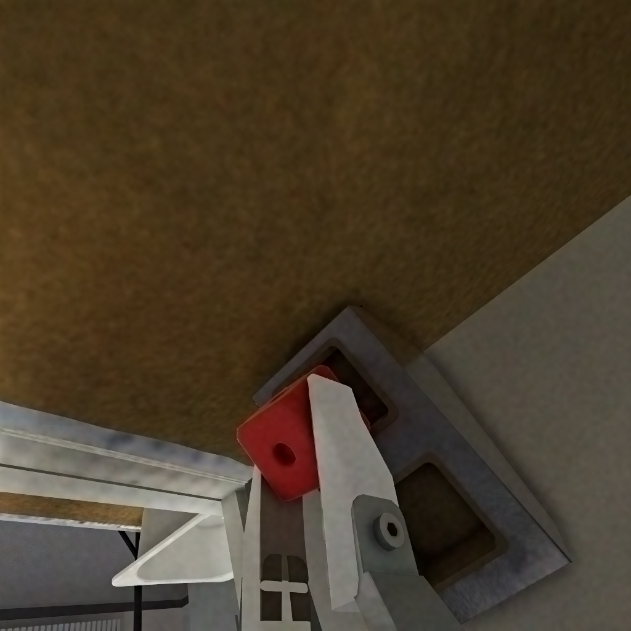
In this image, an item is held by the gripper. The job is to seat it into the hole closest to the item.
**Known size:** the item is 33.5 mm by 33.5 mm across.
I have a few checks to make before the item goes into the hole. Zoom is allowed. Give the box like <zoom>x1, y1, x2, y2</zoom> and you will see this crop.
<zoom>230, 260, 440, 470</zoom>
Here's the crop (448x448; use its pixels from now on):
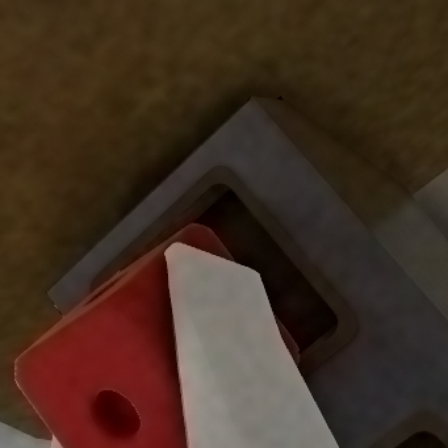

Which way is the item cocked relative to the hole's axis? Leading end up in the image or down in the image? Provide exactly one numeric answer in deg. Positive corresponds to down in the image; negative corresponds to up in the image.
-17

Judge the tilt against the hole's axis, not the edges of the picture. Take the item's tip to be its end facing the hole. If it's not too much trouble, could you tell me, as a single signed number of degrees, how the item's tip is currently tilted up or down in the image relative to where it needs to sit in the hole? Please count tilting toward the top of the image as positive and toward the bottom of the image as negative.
+17°

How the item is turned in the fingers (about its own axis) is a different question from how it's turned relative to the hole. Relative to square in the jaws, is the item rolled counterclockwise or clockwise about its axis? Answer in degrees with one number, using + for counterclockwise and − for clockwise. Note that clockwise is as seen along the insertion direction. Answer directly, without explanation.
-9

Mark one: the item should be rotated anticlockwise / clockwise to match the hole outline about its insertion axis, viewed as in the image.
anticlockwise

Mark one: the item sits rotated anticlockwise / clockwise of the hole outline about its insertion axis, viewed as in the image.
clockwise

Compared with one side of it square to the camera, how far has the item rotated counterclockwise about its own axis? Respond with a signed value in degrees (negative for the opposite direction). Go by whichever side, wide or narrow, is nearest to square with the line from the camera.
-15

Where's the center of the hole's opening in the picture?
[214, 306]

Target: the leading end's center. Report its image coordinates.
[198, 317]

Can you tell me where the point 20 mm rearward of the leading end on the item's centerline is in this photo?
[152, 371]

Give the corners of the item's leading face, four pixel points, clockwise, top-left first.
[100, 286], [205, 214], [308, 352], [192, 411]

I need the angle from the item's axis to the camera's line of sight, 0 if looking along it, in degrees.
40

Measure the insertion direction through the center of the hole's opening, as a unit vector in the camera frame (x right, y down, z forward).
[0.37, 0.01, 0.93]

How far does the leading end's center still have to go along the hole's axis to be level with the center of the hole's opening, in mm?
10.1 mm

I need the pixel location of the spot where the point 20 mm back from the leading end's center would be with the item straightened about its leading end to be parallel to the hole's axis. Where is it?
[159, 342]

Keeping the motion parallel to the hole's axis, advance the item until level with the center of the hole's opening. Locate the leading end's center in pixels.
[215, 306]

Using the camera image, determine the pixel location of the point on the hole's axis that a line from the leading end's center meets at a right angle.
[197, 316]

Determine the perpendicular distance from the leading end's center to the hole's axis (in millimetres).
0.2

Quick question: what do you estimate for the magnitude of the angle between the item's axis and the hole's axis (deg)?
17
